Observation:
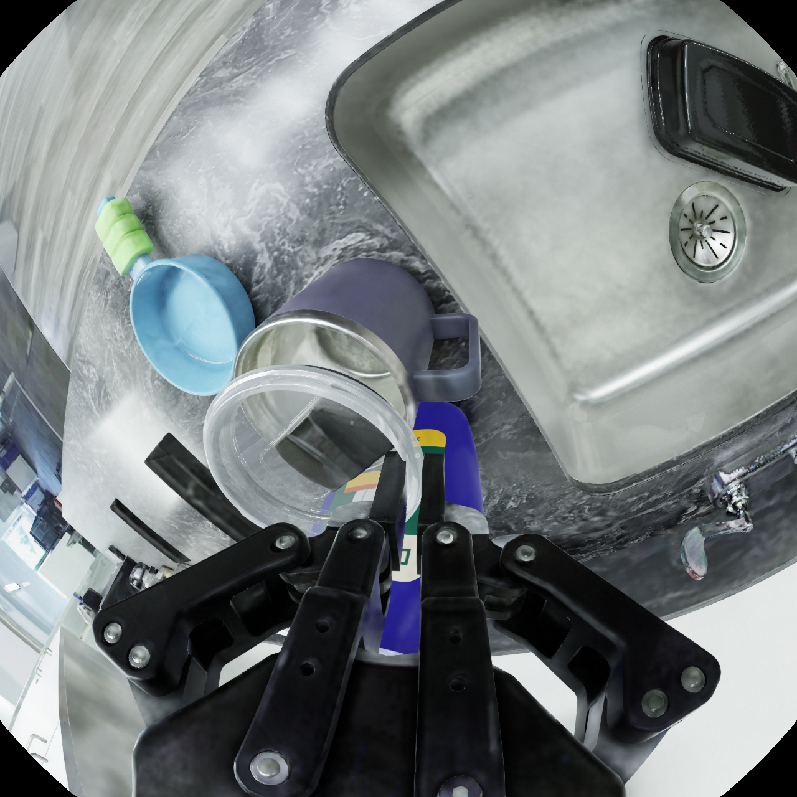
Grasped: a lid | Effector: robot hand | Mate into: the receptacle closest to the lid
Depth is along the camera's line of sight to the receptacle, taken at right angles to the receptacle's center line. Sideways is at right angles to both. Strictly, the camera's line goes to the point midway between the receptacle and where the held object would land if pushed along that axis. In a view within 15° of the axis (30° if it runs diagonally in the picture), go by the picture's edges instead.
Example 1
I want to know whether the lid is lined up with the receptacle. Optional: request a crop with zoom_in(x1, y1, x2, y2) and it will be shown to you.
zoom_in(170, 230, 530, 590)
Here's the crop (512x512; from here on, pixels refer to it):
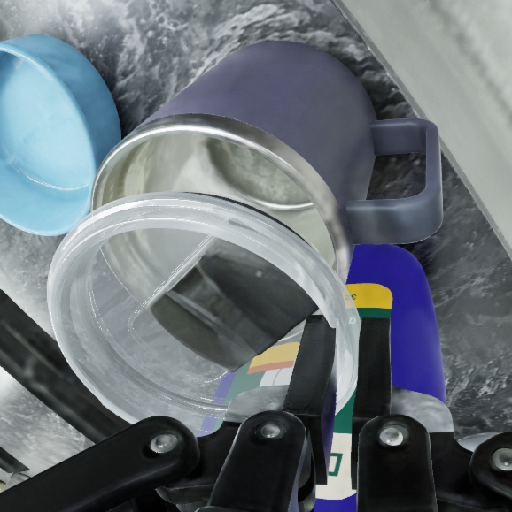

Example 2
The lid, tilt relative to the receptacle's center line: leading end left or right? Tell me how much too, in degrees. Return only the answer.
3° left

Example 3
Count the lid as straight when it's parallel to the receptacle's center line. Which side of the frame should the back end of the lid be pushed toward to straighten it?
Left

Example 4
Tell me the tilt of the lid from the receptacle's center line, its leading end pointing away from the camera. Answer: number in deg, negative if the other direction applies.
9

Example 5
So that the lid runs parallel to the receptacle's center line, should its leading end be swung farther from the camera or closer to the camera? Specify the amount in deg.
9° closer

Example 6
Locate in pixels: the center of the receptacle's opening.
(207, 254)

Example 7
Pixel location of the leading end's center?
(208, 312)

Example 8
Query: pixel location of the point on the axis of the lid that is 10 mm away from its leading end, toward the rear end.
(199, 335)

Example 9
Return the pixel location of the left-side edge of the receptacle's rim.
(98, 189)

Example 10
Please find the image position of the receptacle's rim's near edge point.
(260, 156)

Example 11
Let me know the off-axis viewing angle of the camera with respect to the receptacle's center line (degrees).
45

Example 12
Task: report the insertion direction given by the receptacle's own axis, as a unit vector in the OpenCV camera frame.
[0.19, -0.58, 0.79]

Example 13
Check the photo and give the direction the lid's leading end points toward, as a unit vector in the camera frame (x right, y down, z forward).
[0.07, -0.51, 0.86]

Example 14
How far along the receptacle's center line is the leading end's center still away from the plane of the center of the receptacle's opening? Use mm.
22 mm

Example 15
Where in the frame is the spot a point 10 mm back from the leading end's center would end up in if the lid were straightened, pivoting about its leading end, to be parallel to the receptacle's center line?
(195, 337)

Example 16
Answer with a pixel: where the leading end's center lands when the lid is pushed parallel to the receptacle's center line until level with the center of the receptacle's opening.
(233, 264)
